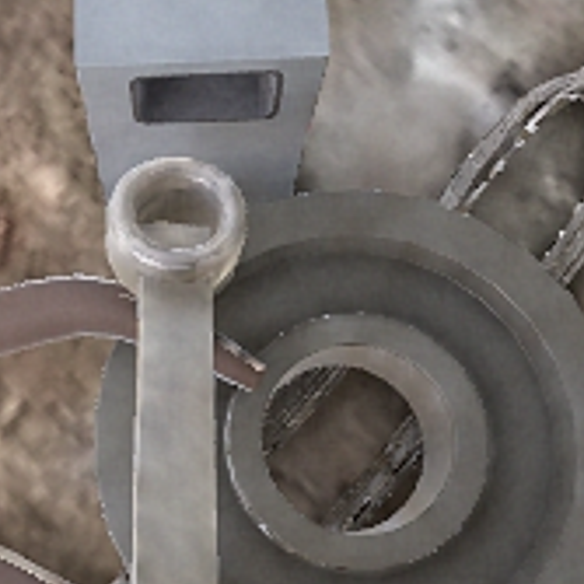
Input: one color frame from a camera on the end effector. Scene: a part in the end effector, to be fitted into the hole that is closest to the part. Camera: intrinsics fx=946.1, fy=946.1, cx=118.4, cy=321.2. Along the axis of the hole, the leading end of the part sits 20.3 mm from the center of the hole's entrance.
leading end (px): (173, 176)
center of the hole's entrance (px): (206, 99)
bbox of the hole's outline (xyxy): [135, 72, 279, 122]
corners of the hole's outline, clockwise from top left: (135, 78), (279, 72), (270, 117), (140, 122)
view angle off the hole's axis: 62°
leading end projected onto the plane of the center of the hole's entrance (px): (171, 89)

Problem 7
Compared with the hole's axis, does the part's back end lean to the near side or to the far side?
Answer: near side

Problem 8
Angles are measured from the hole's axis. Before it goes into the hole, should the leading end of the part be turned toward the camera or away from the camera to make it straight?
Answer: toward

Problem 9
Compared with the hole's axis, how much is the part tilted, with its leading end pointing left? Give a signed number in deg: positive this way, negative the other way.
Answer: 0

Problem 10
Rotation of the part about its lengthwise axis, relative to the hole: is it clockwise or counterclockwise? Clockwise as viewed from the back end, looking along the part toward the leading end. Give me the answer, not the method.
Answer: clockwise

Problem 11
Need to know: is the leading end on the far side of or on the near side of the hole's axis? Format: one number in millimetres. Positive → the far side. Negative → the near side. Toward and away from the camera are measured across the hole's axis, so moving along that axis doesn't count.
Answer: -5

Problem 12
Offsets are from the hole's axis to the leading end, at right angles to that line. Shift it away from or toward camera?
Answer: Away

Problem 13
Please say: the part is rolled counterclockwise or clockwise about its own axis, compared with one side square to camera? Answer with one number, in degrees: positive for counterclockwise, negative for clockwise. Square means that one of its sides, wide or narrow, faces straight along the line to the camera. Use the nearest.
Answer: -6

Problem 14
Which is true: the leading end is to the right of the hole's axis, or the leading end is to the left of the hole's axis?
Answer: left

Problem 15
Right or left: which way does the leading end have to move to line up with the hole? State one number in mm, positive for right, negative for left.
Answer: 7
